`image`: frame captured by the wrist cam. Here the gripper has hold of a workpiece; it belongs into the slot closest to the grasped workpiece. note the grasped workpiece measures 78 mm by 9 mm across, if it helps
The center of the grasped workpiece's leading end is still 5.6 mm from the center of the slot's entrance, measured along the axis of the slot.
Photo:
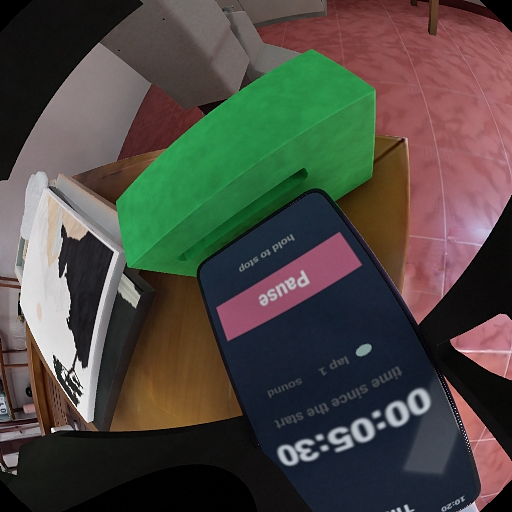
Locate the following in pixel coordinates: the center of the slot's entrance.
(238, 218)

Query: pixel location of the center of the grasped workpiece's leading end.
(255, 229)

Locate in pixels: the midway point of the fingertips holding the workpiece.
(337, 393)

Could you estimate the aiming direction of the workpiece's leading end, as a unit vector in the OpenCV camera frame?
[-0.36, -0.78, 0.51]

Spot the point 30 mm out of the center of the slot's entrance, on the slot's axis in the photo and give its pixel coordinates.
(266, 272)

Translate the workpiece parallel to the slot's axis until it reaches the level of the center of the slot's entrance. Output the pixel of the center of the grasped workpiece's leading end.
(250, 220)

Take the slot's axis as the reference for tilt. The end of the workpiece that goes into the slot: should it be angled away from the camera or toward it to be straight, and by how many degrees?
Toward the camera, 12°

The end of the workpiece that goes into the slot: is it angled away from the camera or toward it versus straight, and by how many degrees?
Away from the camera, 12°

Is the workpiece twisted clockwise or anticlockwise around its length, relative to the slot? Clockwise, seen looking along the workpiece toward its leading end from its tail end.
clockwise

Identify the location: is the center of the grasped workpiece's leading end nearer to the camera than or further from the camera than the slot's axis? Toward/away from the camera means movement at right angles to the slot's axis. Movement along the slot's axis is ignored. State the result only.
further

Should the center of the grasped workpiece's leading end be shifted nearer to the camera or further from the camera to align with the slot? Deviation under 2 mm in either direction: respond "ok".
nearer

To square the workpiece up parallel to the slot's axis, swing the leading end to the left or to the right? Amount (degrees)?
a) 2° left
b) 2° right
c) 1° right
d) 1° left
a

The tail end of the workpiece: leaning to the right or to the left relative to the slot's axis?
left

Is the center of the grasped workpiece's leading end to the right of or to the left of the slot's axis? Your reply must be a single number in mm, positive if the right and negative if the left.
+4.8
